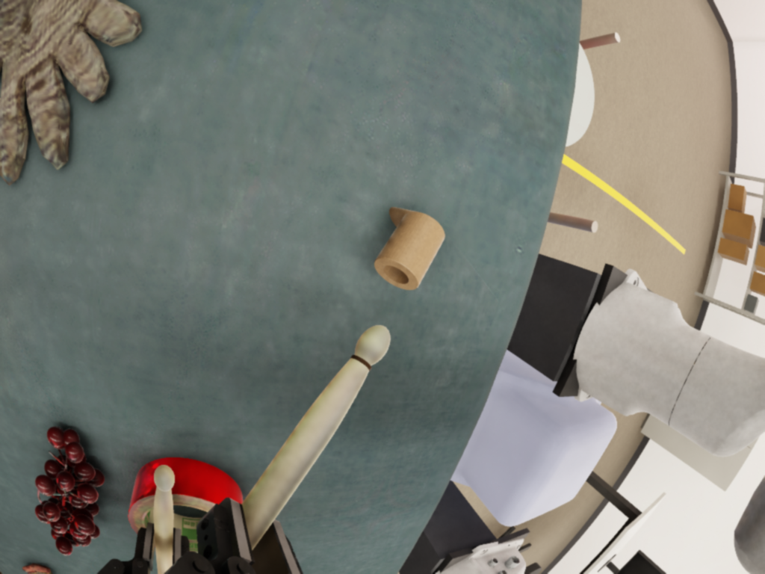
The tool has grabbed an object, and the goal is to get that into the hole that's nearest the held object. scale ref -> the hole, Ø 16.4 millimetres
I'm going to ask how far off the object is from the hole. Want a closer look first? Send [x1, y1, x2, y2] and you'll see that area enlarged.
[320, 240, 510, 430]
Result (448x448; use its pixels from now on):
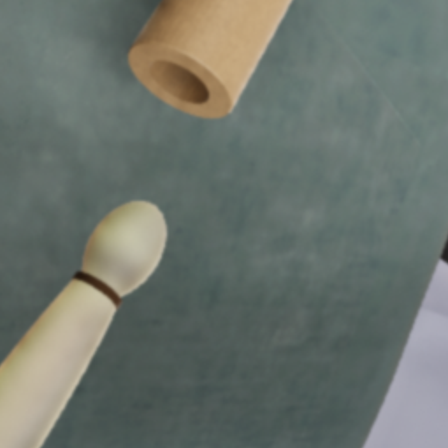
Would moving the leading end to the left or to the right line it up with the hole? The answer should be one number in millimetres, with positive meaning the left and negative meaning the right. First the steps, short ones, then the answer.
Leading end at (153, 206), hole at (179, 82)
Gap along the axis ≈ 33.5 mm
Pushed straight in, it lands at (222, 85)
Its miss has a component of 38.9 px to the right
Scale that way ≈ 4.23 px/mm
Offset = 38.9 / 4.23 = 9.2 mm
=> 9.2
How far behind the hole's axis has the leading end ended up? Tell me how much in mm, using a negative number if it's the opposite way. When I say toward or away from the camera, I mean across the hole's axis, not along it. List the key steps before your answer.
Leading end at (153, 206), hole at (179, 82)
Gap along the axis ≈ 33.5 mm
Pushed straight in, it lands at (222, 85)
Its miss has a component of 19.4 px toward the viewer
Scale that way ≈ 1.9 px/mm
Offset = 19.4 / 1.9 = 10.2 mm
=> -10.2
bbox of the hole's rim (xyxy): [149, 60, 209, 103]
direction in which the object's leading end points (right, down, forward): [0.52, -0.73, 0.44]
